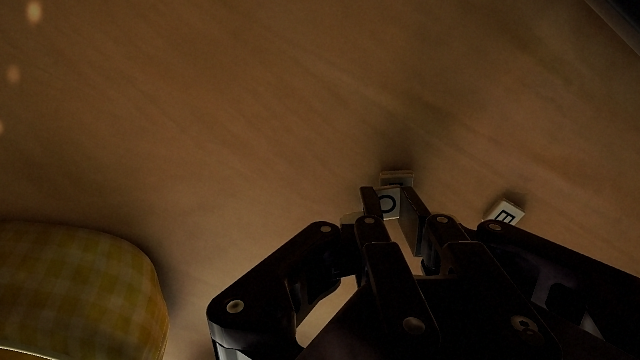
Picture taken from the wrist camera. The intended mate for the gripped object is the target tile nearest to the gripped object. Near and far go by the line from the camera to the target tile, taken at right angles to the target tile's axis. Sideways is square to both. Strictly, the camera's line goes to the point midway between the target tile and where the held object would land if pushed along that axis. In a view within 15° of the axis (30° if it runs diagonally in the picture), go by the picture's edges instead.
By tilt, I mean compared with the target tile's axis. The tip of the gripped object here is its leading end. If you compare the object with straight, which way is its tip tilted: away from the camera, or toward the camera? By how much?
Away from the camera, 9 degrees
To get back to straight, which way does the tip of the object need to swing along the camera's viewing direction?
Toward the camera
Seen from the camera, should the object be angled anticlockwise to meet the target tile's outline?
No
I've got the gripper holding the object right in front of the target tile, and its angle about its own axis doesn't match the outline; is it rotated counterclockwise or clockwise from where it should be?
It's rotated 6° counterclockwise from where it should be.
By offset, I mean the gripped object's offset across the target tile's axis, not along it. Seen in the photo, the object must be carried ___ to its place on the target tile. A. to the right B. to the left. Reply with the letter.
A
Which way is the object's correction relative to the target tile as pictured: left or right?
Right
